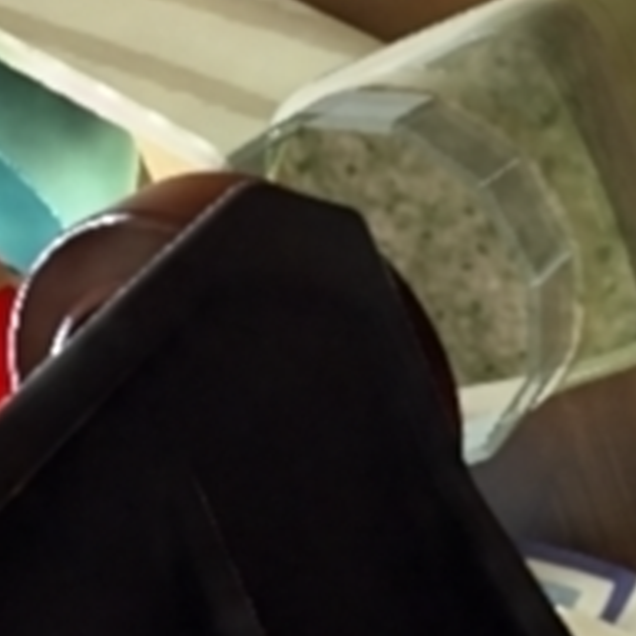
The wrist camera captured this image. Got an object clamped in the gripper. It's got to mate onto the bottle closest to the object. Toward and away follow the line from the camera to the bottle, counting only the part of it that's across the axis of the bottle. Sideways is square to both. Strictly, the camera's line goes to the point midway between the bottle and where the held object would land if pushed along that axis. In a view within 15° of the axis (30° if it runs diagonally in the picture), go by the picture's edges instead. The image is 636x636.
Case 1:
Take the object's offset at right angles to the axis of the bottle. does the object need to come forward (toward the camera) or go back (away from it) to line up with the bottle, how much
forward, 9.9 mm

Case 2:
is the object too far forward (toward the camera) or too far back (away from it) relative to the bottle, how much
too far back, 9.9 mm

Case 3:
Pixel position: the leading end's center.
(257, 387)

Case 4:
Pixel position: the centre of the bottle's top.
(358, 304)

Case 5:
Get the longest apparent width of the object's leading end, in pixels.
458 px

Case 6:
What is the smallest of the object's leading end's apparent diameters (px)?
326 px

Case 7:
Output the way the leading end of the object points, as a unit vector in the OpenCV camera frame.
[0.58, -0.45, 0.68]

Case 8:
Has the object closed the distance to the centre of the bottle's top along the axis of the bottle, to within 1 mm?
No

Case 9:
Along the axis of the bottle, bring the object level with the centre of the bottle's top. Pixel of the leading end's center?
(299, 354)
